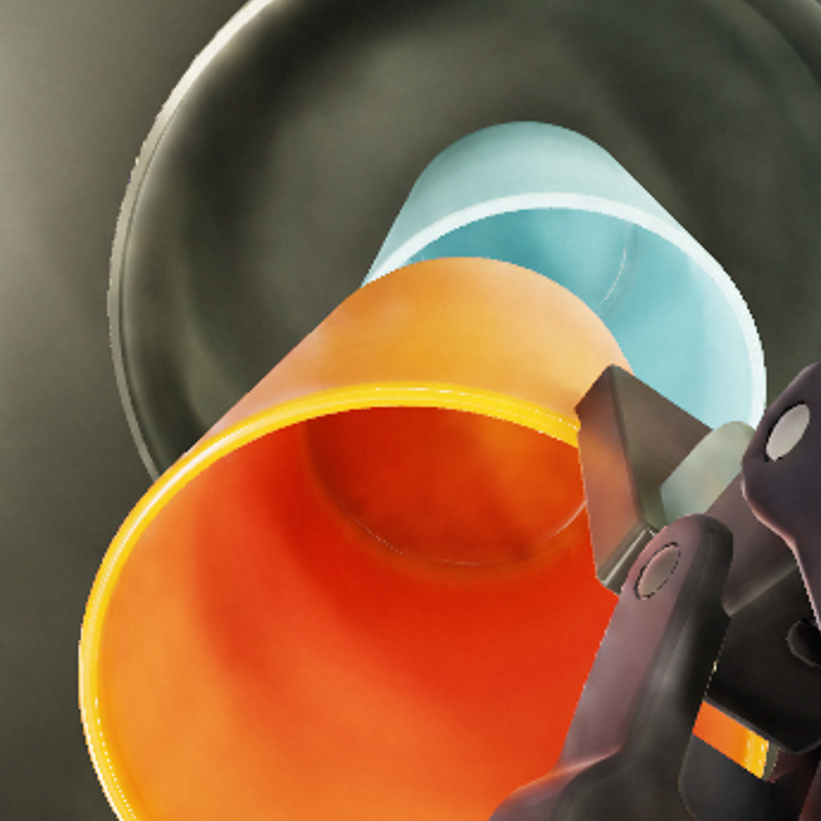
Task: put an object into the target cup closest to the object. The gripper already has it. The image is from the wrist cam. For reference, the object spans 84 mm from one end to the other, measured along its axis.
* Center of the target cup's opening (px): (546, 399)
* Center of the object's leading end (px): (464, 417)
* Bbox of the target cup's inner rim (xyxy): [341, 206, 751, 576]
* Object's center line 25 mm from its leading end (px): (453, 484)
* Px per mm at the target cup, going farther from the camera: 5.0
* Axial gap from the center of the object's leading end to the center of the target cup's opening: 30 mm
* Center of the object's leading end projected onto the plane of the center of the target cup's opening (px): (461, 339)
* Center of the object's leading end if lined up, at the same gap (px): (558, 483)
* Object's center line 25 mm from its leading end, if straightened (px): (468, 494)
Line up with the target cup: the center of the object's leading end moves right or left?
Right
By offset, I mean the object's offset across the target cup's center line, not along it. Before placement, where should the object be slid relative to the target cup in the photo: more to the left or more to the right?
It should be slid more to the right.
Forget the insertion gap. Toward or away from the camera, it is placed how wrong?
Too much toward the camera
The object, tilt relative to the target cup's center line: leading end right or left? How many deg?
5° right
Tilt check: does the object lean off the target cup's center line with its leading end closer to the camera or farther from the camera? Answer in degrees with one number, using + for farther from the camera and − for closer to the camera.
4
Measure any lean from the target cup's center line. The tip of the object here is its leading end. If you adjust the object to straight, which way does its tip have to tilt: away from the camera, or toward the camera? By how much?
Toward the camera, 4 degrees
